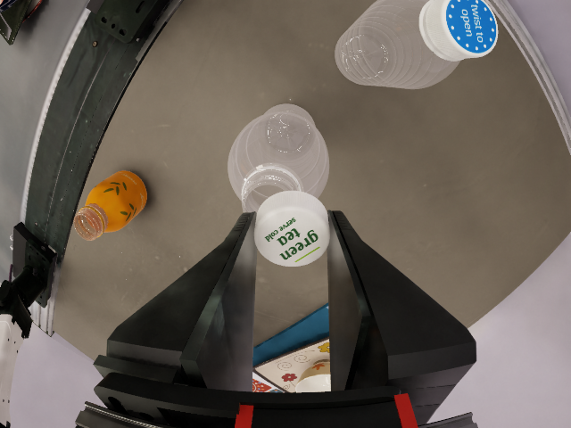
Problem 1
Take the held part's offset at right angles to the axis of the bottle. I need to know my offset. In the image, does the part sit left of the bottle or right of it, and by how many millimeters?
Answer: Right of it, 11 mm
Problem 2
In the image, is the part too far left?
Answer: No
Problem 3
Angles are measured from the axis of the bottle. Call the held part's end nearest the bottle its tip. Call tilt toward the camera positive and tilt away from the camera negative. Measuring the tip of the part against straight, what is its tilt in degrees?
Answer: +7°
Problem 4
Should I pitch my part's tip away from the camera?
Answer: Yes.
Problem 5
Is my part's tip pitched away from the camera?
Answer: No.
